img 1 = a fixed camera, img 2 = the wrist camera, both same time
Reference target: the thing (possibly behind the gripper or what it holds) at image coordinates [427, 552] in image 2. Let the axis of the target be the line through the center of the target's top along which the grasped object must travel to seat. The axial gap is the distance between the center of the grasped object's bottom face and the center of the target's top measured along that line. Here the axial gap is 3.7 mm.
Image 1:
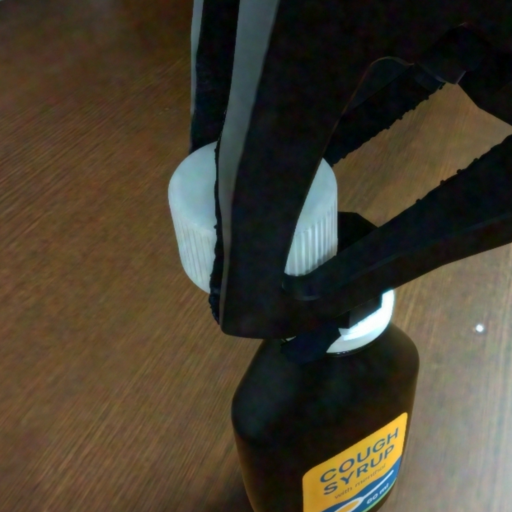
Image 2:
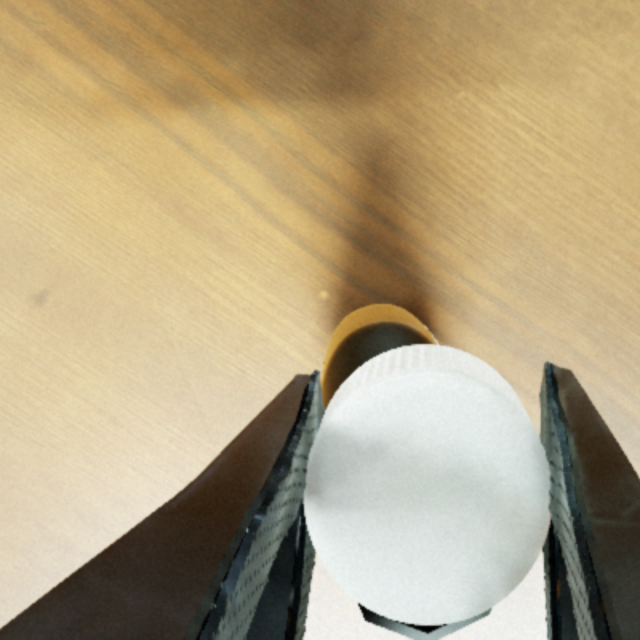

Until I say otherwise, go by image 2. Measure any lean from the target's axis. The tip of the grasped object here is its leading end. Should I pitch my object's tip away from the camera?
No.
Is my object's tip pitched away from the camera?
Yes.
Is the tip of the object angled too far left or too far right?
Too far right
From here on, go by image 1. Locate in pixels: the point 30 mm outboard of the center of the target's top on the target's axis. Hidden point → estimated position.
[331, 112]
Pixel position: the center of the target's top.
[330, 243]
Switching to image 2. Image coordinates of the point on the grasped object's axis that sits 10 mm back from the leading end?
[427, 478]
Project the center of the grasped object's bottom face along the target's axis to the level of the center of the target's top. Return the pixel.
[423, 446]
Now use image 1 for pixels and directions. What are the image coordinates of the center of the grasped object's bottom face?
[260, 245]
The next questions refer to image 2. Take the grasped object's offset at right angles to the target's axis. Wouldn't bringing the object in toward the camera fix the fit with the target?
No
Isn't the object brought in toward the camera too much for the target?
Yes
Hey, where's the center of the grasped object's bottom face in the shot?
[425, 454]
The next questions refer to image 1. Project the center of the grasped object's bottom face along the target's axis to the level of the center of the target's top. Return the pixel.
[261, 259]
